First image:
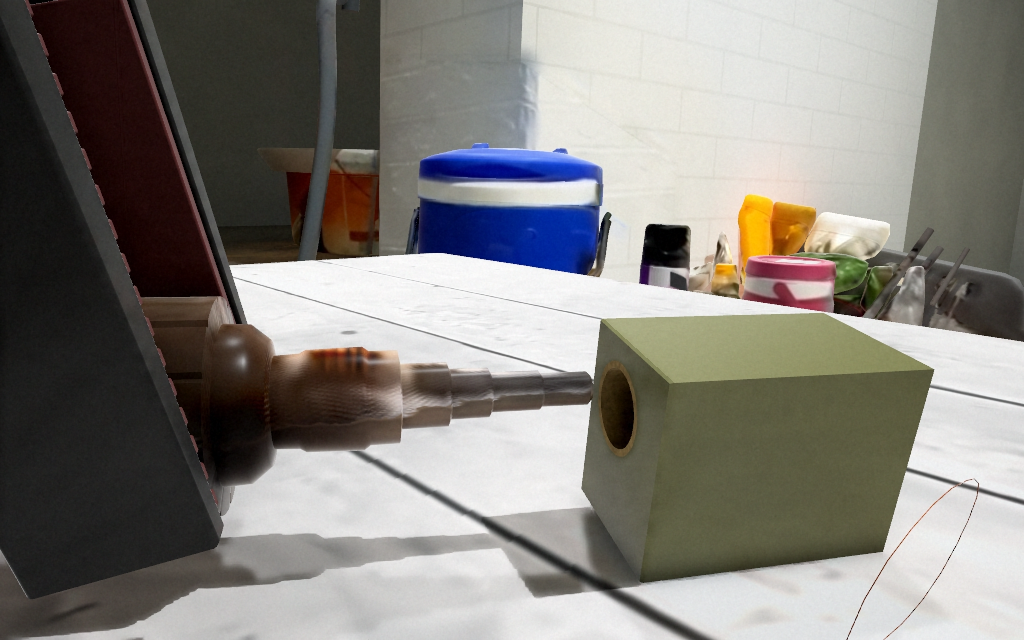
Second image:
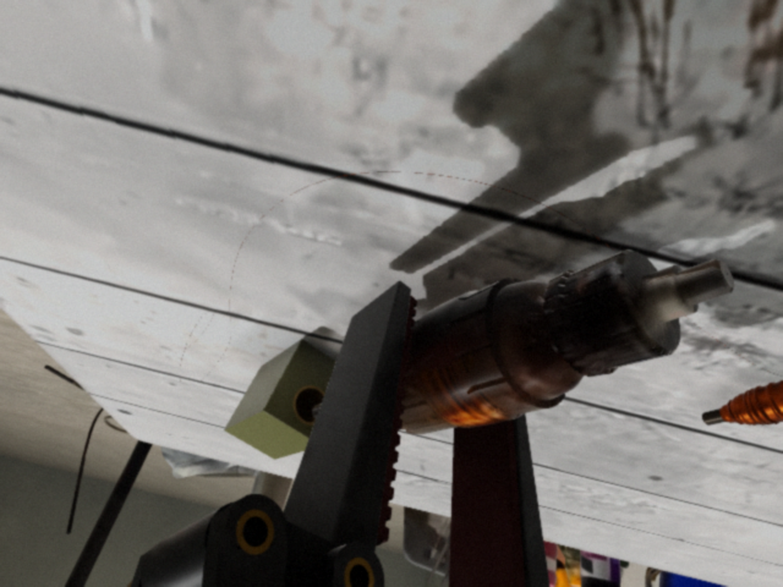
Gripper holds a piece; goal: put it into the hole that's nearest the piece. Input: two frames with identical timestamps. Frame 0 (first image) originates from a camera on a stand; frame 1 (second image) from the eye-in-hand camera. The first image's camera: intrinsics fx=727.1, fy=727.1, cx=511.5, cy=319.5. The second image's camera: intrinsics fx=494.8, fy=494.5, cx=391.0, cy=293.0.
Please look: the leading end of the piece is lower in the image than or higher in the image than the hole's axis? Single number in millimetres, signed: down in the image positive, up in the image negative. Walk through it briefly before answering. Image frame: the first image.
Leading end at (589, 387), hole at (616, 408)
Gap along the axis ≈ 4.6 mm
Pushed straight in, it lands at (614, 386)
Its miss has a component of 22.0 px up in the image
Scale that way ≈ 5.81 px/mm
Offset = 22.0 / 5.81 = 3.8 mm
Final answer: -3.8
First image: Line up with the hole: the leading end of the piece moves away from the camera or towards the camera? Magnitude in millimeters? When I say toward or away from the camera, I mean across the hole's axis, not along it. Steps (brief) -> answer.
The first image: leading end at (589, 387), hole at (616, 408)
The second image: leading end at (317, 412), hole at (311, 405)
Let g be the gap along the axis, d the offset away from the first image's camera, and s the offset downward in the first image
s ≈ -3.8 mm
In the first image it looks 4.3 mm out along the axis: 0.92 g + 0.39 d + 0.01 s = 4.3
In the second image it looks 1.1 mm out along the axis: 0.48 g + 0.8 d + 0.36 s = 1.1
Solving: g = 4.6 mm, d = 0.3 mm
Final answer: towards, 0.3 mm
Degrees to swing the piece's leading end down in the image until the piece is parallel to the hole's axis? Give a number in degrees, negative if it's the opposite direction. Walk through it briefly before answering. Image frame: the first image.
Leading end at (589, 387)
50 mm back along its center line: (286, 401)
If it were straight, that would be at (285, 403)
The difference has a component of 2.3 px up in the image
At about 6.45 px/mm, that's 2.3 / 6.45 = 0.4 mm
Its rear end leans asin(0.4 / 50) = 0° that way
Final answer: 0
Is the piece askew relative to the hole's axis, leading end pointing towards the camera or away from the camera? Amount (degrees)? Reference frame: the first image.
towards, 4°
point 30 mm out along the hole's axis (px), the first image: (444, 418)
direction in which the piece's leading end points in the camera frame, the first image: [0.98, -0.03, 0.21]
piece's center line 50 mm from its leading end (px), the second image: (395, 386)
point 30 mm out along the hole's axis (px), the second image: (348, 389)
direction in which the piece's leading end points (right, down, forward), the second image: [-0.62, 0.34, 0.71]
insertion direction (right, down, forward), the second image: [-0.57, 0.36, 0.74]
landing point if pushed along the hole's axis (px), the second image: (312, 414)
